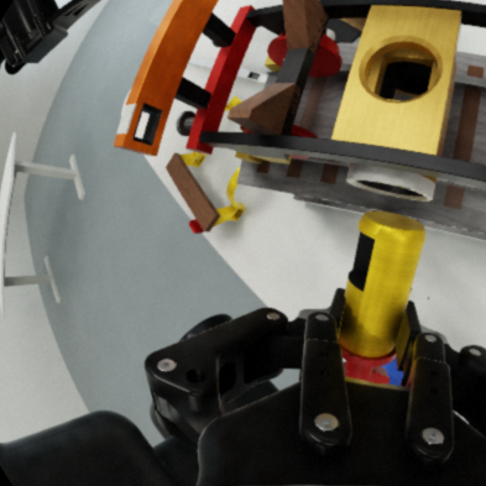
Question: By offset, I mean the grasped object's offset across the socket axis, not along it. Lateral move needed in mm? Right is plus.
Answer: -5 mm
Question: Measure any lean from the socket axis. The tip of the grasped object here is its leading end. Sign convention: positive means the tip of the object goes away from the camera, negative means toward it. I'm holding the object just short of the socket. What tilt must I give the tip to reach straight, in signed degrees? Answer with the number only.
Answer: 15
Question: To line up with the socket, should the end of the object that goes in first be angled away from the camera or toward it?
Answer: away
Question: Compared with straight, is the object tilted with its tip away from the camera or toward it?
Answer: It's tilted with its tip toward the camera.
